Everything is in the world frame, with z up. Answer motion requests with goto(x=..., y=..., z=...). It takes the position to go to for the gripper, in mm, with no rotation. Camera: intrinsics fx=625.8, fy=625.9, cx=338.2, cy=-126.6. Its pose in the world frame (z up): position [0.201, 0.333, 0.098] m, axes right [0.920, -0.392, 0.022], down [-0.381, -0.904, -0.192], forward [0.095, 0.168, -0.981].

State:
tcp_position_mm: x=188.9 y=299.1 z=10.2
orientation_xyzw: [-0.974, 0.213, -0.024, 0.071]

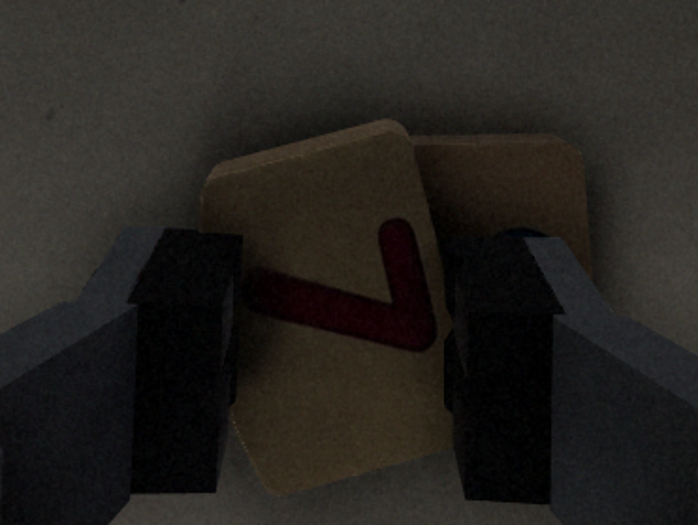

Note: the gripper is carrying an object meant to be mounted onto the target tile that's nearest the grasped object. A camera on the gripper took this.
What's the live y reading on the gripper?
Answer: 299.1 mm
